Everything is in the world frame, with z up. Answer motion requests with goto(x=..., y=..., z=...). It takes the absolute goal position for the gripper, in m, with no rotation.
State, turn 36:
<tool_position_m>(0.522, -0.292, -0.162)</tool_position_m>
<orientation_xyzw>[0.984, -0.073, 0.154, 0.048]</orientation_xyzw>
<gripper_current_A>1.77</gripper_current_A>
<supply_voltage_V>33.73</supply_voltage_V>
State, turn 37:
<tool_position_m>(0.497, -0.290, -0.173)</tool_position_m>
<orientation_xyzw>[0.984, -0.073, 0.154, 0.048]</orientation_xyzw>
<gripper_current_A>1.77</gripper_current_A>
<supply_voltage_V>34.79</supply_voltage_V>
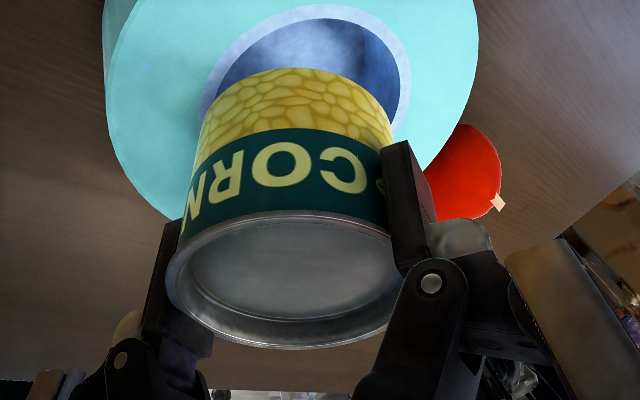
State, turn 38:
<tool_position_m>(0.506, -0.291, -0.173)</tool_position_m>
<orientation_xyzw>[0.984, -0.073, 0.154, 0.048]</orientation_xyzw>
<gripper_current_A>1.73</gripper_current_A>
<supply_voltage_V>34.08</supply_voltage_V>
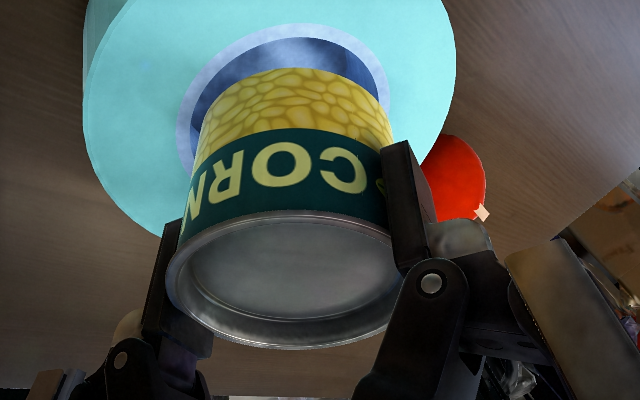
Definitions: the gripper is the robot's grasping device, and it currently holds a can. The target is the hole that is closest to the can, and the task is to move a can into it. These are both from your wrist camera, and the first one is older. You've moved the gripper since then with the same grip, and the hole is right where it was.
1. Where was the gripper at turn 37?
(0.497, -0.290, -0.173)
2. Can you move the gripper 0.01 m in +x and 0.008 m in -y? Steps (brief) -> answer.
Now at (0.506, -0.291, -0.173)
Move by (0.010, -0.008, 0.000)
x: 0.506 + 0.010 = 0.516
y: -0.291 - 0.008 = -0.299
z: -0.173 + 0.000 = -0.173
So: goto(x=0.516, y=-0.299, z=-0.173)
